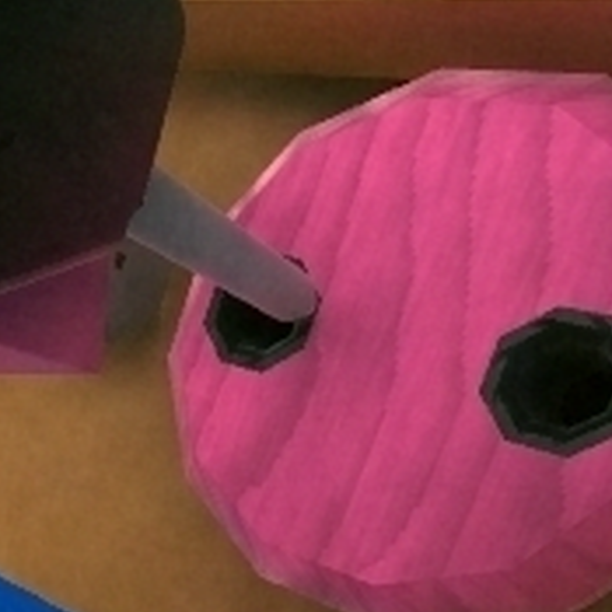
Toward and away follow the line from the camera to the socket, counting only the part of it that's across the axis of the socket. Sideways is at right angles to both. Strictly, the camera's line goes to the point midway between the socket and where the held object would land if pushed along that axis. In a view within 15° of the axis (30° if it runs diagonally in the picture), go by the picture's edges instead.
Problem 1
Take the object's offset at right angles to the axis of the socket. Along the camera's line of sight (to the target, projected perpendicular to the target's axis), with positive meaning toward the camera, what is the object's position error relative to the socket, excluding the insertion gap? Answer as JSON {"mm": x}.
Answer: {"mm": 4.5}

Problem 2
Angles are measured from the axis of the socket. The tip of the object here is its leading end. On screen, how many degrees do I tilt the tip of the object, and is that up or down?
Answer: 2.3°, up

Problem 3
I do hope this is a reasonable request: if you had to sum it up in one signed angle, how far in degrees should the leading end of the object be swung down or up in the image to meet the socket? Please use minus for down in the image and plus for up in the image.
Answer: +2.3°

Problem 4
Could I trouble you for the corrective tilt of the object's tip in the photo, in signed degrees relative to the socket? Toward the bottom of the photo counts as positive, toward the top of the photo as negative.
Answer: -2.3°

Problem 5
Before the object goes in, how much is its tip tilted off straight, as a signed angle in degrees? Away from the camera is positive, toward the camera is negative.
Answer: +4.1°

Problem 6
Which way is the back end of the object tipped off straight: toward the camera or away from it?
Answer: The back end is tipped toward the camera.

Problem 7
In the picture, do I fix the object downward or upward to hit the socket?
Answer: Fix it downward in the picture.

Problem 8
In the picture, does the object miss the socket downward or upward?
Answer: It misses upward in the picture.

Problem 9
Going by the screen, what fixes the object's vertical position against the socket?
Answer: Bring it lower
